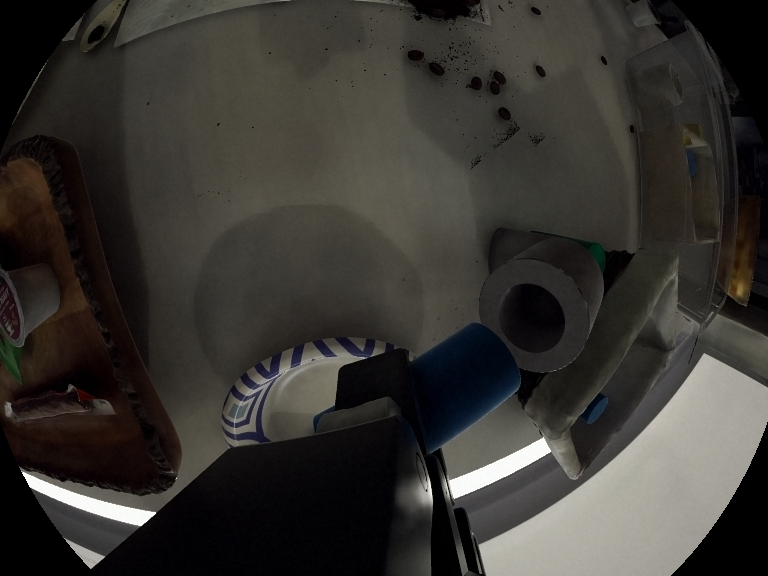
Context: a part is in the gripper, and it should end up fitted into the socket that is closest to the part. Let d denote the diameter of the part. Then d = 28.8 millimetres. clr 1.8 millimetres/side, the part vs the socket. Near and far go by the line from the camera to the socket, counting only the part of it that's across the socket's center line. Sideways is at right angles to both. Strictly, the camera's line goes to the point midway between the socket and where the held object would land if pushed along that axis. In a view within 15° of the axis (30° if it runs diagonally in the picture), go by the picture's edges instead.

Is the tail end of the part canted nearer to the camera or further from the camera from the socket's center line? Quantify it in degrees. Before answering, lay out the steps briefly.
If it were straight, the part would be seen about 43° from end-on
It's seen about 67° from end-on
Its tail end leans 67 - 43 = 24° further from the camera, so its leading end points nearer to the camera
=> further, 24°
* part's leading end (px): (492, 357)
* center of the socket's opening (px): (529, 319)
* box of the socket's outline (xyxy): [497, 283, 564, 352]
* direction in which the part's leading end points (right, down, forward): [0.86, -0.47, 0.20]
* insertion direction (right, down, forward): [0.75, -0.31, 0.59]
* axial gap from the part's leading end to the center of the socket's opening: 33.9 mm
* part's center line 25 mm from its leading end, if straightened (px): (448, 398)
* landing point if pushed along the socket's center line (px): (529, 318)
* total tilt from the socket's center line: 25°
